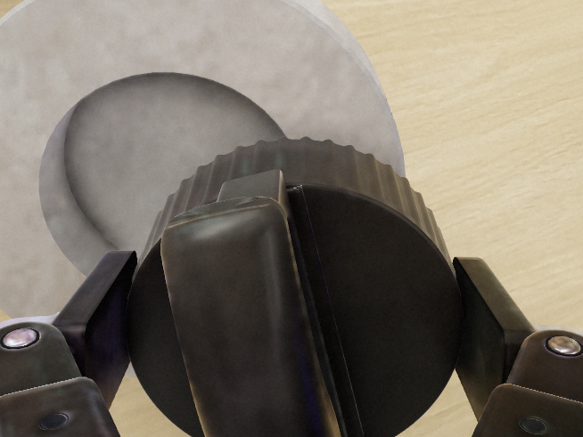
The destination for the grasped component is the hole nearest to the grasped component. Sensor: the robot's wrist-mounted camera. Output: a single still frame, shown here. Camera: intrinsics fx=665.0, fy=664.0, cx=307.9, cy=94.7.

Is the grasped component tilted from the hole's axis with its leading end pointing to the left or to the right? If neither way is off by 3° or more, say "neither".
neither
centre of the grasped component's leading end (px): (295, 274)
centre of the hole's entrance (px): (172, 198)
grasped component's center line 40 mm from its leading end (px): (295, 410)
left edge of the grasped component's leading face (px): (144, 250)
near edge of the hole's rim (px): (191, 74)
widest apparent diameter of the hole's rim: 267 px
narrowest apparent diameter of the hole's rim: 234 px
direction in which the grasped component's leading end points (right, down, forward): [-0.02, -0.33, 0.94]
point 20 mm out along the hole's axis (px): (157, 239)
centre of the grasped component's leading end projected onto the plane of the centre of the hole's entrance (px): (296, 216)
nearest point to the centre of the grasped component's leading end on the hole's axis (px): (151, 255)
